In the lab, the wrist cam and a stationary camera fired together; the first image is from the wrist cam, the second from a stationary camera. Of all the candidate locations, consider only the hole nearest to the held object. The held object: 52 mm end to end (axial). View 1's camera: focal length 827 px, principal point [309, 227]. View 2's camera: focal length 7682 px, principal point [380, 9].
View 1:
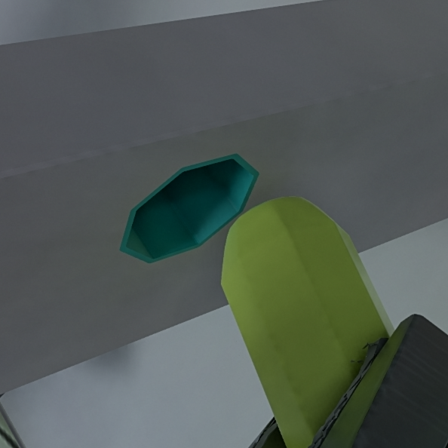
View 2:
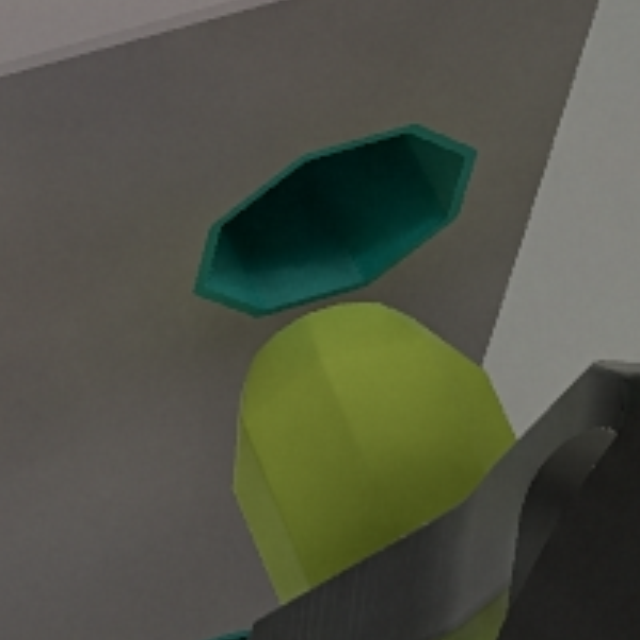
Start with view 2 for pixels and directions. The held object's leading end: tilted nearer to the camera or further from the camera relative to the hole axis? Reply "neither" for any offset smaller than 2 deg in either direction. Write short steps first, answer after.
Leading end at [329, 361]
10 mm back along its center line: [373, 463]
If it were straight, that would be at [385, 472]
The difference has a component of 11.4 px nearer to the camera
At about 6.03 px/mm, that's 11.4 / 6.03 = 1.9 mm
Its rear end leans asin(1.9 / 10) = 11° that way, so its leading end points further from the camera
So: further
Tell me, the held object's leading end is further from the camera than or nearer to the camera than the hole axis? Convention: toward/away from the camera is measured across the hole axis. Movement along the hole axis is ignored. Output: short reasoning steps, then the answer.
View 2: leading end at [329, 361], hole at [335, 222]
View 1: leading end at [268, 219], hole at [191, 210]
Let g be the gap along the axis, d the offset away from view 2's camera, and s the offset to the right in view 2
s ≈ -4.9 mm
In view 2 it looks 8.8 mm out along the axis: 0.89 g + 0.46 d = 8.8
In view 1 it looks 8.6 mm across the axis (right is positive): 0.98 d + 0.18 s = 8.6
Solving: g = 4.9 mm, d = 9.7 mm
So: further
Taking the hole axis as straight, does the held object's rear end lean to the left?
yes
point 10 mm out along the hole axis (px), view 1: [228, 264]
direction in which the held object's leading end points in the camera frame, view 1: [-0.39, -0.84, 0.38]
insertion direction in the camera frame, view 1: [-0.56, -0.74, 0.38]
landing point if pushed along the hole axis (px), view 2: [302, 307]
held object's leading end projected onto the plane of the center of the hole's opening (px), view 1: [250, 195]
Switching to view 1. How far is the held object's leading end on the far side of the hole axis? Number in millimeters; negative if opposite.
6.9
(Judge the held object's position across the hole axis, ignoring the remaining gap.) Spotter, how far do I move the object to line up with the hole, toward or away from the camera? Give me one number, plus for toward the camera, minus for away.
+6.9 mm
